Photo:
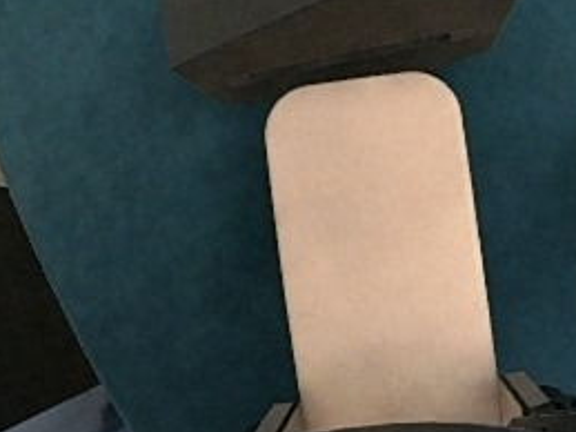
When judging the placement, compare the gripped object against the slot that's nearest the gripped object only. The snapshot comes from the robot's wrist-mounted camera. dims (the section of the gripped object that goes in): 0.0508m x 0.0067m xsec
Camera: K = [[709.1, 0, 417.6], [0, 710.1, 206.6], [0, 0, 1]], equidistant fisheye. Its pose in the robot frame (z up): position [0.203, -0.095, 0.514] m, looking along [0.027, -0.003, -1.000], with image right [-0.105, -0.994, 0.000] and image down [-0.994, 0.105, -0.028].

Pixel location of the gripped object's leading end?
[357, 79]
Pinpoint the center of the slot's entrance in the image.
[350, 56]
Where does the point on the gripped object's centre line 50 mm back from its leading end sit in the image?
[382, 272]
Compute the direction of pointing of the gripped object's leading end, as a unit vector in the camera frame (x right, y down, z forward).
[-0.14, -0.99, 0.05]
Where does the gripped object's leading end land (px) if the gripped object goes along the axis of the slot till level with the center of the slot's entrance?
[352, 58]
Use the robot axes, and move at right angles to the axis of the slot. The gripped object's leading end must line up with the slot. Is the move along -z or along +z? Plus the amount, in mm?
Can't tell exactly from this view: somewhere between 5.0 mm -z and 5.0 mm +z. I'd look again from closer, or from another side.
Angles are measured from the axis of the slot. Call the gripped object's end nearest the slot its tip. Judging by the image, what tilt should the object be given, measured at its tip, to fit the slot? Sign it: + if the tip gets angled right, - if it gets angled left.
-4°
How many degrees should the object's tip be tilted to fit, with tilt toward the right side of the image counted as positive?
-4°
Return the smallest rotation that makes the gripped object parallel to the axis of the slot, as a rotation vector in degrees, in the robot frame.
[0, -1, 4]
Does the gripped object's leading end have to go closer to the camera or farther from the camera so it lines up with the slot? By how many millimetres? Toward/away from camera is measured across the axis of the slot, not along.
Hard to tell from this view: probably between 8.0 mm closer and 2.0 mm farther. I'd look again from closer, or from another side.
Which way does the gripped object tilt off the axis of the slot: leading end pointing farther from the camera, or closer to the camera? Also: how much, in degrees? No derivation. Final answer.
Farther, 1 degree
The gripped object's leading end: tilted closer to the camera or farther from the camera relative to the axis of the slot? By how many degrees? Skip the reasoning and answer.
Farther, 1 degree
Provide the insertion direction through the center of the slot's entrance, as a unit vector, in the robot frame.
[0.99, 0.10, 0.00]
